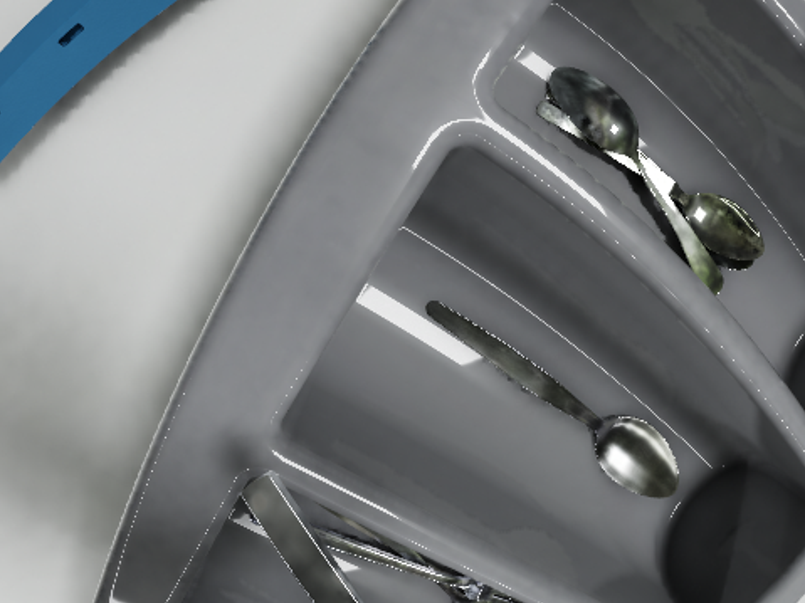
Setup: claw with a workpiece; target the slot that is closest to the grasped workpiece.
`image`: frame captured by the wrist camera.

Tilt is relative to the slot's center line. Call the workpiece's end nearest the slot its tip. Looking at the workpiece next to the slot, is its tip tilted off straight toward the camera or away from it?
Its tip is tilted off toward the camera.
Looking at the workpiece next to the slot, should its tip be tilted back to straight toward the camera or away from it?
Its tip should be tilted back away from the camera.
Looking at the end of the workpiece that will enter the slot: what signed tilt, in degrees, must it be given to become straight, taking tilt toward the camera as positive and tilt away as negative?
-11°
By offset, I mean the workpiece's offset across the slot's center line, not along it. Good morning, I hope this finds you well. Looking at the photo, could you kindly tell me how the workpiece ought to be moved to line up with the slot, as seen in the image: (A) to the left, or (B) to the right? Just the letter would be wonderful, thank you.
B
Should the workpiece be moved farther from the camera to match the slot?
No
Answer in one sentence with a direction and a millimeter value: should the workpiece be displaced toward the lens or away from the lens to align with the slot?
It should be displaced 5.5 mm toward the lens.
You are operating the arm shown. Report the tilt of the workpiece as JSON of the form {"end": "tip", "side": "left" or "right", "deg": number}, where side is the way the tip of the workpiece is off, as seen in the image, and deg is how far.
{"end": "tip", "side": "left", "deg": 6}
